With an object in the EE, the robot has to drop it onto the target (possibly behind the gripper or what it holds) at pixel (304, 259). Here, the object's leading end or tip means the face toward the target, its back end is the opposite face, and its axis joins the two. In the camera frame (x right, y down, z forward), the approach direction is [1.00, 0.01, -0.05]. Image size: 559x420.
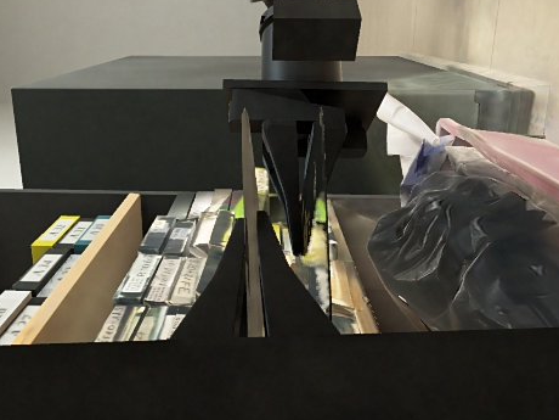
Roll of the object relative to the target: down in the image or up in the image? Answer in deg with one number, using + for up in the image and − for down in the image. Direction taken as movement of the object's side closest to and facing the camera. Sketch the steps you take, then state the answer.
Across its leading end, its midline runs from (255, 165) to (263, 346)
Matched to the target, that would run from (256, 170) to (263, 347)
So it's rolled about 13° down in the image
=> -13
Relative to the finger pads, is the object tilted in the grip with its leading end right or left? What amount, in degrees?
Unclear from this view: probably between 74° right and 121° right. A closer look or another angle would help.
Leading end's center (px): (259, 251)
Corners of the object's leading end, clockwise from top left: (249, 111), (258, 190), (264, 320), (261, 410)
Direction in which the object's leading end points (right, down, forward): [1.00, -0.05, -0.03]
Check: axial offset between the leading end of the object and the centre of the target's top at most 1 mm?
No
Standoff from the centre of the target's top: 23.4 mm
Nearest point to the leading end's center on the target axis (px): (259, 258)
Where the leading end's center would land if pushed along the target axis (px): (306, 252)
